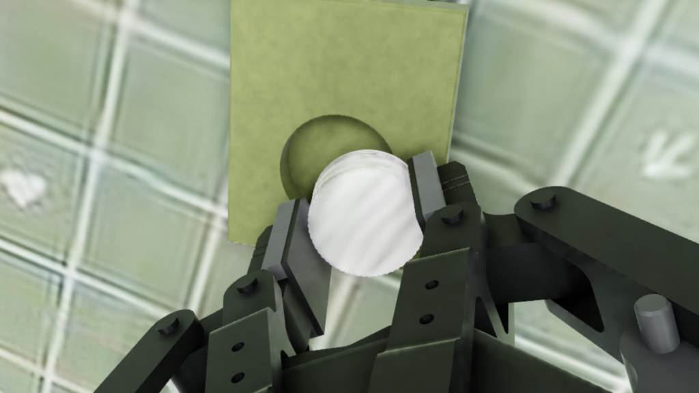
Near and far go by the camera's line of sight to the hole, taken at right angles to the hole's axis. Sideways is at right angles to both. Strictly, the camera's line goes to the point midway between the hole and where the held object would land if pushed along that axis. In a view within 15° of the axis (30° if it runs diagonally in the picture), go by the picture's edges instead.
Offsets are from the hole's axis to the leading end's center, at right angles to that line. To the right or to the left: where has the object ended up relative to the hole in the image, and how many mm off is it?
To the right, 12 mm

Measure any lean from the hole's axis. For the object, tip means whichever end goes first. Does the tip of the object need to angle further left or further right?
Further right

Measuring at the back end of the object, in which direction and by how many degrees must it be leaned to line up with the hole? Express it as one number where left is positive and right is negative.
+8.3°
